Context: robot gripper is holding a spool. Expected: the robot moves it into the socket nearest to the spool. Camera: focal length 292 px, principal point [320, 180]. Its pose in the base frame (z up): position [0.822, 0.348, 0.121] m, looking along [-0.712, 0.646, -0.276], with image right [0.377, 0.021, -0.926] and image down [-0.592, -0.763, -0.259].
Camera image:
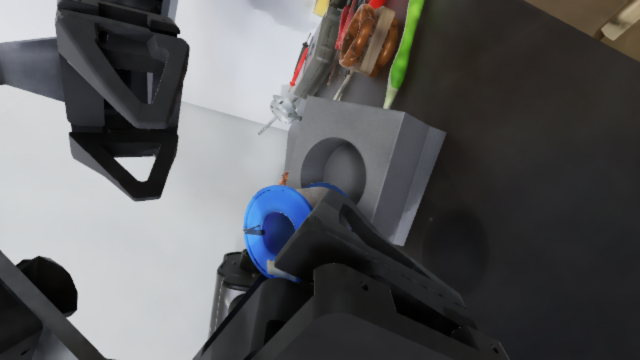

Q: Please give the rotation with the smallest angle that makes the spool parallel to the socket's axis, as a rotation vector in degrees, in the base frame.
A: [-5, -1, 2]

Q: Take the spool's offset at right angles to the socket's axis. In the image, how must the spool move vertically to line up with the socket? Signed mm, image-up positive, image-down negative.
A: +26.4 mm

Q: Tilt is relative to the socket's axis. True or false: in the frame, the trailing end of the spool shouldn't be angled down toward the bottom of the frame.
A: True

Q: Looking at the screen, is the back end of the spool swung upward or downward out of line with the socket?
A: downward

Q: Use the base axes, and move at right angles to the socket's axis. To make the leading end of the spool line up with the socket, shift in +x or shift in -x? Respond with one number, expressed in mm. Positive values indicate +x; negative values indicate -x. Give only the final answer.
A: 18.0

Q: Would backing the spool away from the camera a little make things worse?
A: Yes

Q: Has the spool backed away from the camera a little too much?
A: Yes

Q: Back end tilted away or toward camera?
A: toward

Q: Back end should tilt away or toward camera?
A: away

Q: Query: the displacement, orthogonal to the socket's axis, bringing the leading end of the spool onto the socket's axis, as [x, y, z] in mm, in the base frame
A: [18.0, 19.5, 4.5]
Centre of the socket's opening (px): [330, 177]
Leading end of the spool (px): [322, 220]
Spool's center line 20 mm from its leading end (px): [303, 226]
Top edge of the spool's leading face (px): [319, 182]
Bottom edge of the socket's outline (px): [332, 217]
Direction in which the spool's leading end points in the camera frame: [0.55, -0.05, 0.83]
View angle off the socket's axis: 35°
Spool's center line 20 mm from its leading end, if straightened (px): [301, 223]
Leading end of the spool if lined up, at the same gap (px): [327, 176]
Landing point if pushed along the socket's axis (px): [325, 220]
